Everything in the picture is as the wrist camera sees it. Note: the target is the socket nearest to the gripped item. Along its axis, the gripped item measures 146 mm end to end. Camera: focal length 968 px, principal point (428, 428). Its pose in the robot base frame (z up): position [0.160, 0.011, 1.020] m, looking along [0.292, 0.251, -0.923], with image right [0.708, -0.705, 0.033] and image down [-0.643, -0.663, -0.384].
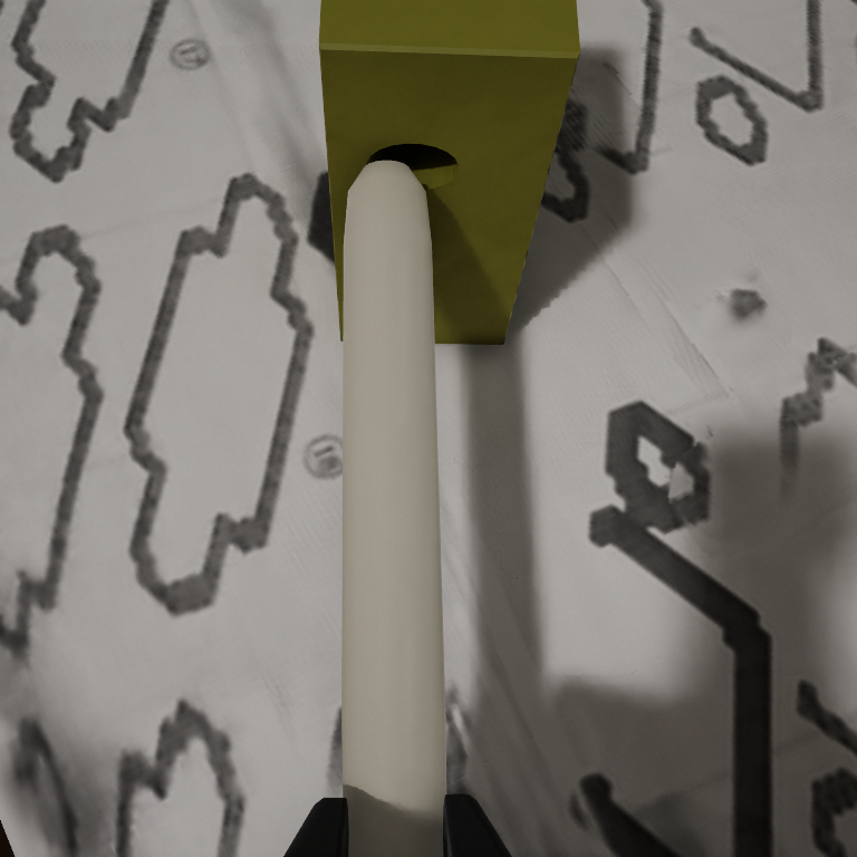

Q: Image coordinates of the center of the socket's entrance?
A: (412, 167)
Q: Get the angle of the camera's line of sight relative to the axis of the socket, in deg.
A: 52
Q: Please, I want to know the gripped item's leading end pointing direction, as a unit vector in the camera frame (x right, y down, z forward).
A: [-0.03, -0.92, 0.38]
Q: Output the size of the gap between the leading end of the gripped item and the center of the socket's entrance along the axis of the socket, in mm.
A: 2.0
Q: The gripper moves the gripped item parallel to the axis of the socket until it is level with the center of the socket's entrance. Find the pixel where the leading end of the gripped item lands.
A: (386, 160)
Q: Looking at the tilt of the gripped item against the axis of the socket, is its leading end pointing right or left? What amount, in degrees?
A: 2° left
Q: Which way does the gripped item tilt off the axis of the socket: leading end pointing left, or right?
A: left
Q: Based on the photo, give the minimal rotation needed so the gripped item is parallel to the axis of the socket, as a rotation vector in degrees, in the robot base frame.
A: [0, 0, -2]
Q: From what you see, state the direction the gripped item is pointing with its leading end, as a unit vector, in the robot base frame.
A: [0.69, 0.73, 0.00]
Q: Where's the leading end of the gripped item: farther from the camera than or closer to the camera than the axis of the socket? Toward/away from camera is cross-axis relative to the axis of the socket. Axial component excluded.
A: closer
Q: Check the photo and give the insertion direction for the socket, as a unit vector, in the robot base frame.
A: [0.70, 0.71, 0.00]
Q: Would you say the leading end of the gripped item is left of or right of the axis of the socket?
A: left
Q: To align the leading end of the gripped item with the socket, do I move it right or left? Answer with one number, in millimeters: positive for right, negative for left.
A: 3.8
